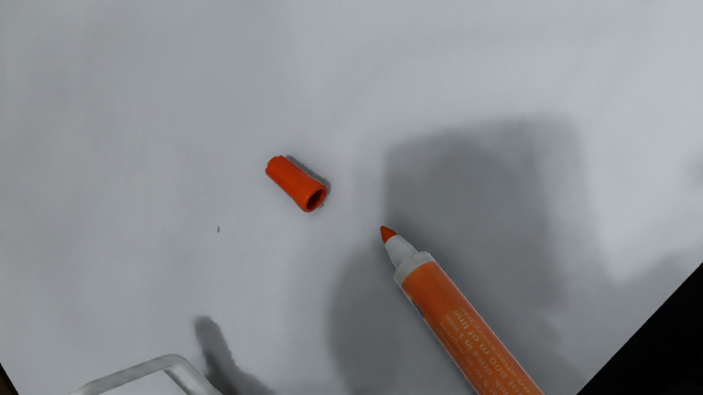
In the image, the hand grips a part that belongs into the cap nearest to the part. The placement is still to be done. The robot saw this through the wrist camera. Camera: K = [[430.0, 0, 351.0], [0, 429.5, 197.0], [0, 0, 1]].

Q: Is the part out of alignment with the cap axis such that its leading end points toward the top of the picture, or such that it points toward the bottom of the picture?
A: Up

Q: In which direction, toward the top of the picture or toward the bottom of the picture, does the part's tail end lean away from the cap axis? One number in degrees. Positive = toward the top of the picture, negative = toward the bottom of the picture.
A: -12

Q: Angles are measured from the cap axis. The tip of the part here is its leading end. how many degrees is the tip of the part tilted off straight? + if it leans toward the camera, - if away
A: -14°

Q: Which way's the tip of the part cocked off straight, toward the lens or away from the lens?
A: Away

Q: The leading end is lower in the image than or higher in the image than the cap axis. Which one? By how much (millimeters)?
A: 8.7 mm higher

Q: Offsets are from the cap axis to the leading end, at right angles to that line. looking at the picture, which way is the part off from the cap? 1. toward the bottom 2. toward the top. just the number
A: 2

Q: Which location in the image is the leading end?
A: (381, 226)

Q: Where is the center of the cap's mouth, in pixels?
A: (316, 199)

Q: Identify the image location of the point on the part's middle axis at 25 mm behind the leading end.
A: (416, 272)

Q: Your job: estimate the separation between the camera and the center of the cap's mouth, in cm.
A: 18.9 cm

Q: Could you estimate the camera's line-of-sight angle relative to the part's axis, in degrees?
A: 60

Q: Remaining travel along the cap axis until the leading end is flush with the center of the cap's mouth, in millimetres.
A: 31.1 mm

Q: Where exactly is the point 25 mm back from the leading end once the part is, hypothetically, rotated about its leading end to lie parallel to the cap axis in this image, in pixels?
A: (429, 265)

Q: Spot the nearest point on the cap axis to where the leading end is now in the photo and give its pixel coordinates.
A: (368, 243)

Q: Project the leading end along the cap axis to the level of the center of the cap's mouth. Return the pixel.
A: (327, 183)
